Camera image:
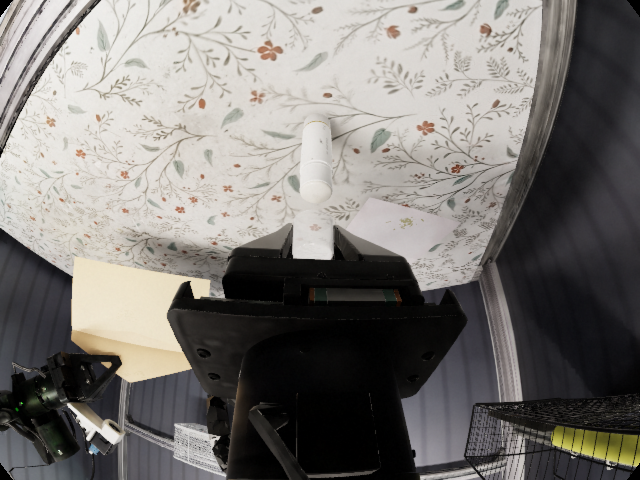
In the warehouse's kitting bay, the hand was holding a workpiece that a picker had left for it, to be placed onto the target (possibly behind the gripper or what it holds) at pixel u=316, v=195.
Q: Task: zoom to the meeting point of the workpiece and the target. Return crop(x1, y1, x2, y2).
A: crop(230, 180, 360, 310)
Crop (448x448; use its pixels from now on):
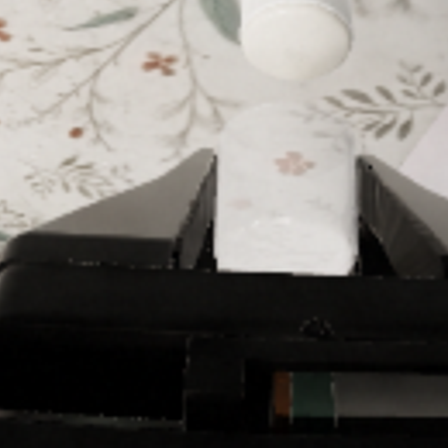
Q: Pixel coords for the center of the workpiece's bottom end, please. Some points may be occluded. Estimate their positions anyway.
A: [287, 143]
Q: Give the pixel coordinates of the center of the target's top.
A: [296, 53]
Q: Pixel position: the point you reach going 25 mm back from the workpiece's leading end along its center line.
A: [285, 258]
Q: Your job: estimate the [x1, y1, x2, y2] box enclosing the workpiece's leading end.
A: [219, 100, 355, 181]
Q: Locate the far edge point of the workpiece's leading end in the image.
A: [287, 181]
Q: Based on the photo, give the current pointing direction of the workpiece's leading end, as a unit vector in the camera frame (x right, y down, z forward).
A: [0.00, -0.84, 0.54]
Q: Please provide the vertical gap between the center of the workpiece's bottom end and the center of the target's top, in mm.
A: 22.5 mm
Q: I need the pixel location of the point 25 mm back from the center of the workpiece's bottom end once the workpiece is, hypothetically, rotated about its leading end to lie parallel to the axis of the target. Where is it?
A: [285, 258]
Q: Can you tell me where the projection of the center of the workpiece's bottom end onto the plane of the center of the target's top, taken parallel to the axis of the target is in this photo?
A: [288, 55]
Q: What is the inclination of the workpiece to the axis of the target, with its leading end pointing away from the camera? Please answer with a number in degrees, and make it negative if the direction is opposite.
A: 0
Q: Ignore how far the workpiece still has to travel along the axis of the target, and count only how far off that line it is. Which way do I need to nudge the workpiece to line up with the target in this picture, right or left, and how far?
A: Right, 1.6 mm
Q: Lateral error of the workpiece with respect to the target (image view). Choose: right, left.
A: Left
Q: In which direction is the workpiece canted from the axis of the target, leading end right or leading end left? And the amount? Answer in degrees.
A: 0°
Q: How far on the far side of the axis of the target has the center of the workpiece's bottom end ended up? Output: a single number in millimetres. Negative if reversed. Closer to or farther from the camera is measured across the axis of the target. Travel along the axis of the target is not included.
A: +0.6
